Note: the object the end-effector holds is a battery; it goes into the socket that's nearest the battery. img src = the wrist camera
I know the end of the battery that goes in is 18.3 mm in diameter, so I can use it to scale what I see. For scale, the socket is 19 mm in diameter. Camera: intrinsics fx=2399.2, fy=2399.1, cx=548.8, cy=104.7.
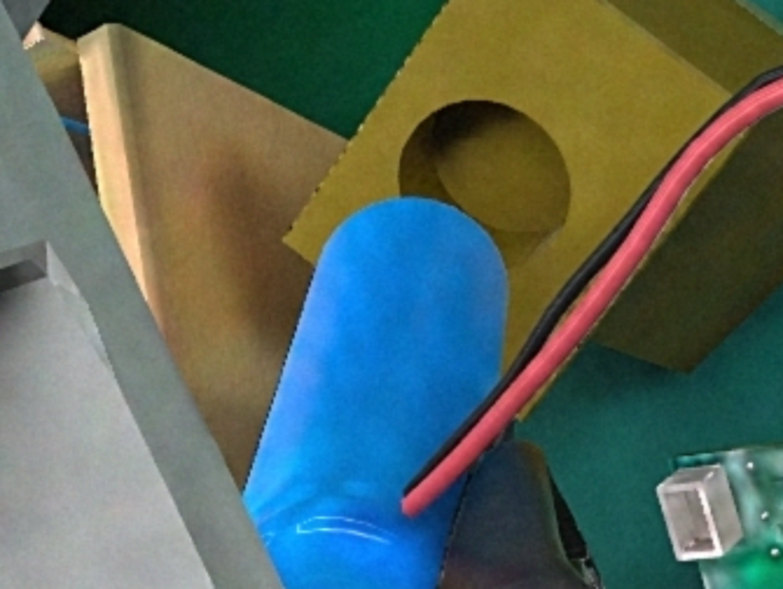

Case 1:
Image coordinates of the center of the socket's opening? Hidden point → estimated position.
(483, 185)
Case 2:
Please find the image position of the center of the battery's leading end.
(412, 284)
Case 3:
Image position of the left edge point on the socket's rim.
(397, 177)
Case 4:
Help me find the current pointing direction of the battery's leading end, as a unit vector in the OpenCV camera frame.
[0.02, -0.30, 0.95]
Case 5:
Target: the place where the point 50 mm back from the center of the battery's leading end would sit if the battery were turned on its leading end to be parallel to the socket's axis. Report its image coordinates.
(205, 528)
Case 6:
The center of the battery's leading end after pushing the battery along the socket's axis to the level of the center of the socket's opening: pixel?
(498, 183)
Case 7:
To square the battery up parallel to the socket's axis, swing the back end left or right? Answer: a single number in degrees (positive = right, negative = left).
-14
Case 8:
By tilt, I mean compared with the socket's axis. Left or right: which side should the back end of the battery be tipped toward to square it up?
Left
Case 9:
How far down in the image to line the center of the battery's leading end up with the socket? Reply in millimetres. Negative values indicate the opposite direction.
0
